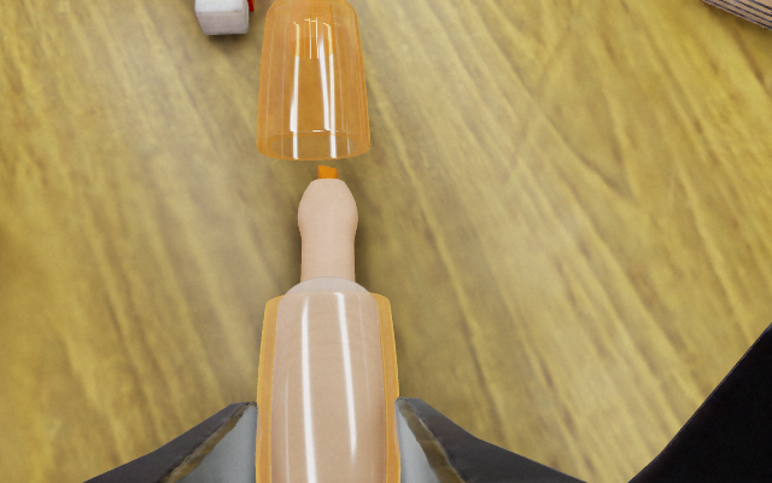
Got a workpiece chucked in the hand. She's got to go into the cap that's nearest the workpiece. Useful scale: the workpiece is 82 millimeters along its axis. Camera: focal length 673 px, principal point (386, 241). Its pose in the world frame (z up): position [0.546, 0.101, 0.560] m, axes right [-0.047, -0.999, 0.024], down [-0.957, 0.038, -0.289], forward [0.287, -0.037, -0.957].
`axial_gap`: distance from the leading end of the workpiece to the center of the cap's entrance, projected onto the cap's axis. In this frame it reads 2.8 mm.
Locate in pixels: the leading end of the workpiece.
(327, 165)

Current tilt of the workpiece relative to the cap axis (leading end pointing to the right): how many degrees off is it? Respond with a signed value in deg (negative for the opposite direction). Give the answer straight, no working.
+1

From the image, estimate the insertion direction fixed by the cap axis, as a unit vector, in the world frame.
[1.00, 0.00, 0.00]

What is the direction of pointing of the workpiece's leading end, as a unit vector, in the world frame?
[0.99, -0.01, -0.17]

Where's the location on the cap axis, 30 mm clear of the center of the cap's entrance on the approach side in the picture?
(315, 279)

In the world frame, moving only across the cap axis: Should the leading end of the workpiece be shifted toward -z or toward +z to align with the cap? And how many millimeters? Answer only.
+z, 4.1 mm

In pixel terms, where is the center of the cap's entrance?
(313, 147)

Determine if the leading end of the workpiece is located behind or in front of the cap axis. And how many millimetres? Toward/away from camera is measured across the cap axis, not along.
behind, 4.0 mm

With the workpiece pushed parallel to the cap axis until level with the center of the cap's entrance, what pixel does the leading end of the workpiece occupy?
(327, 154)

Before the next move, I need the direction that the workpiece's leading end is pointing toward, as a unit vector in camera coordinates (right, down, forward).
[-0.04, -0.90, 0.44]

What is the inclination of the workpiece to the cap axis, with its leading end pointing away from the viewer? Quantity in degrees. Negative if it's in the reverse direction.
+10

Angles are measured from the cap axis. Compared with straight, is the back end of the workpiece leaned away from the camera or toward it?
Toward the camera
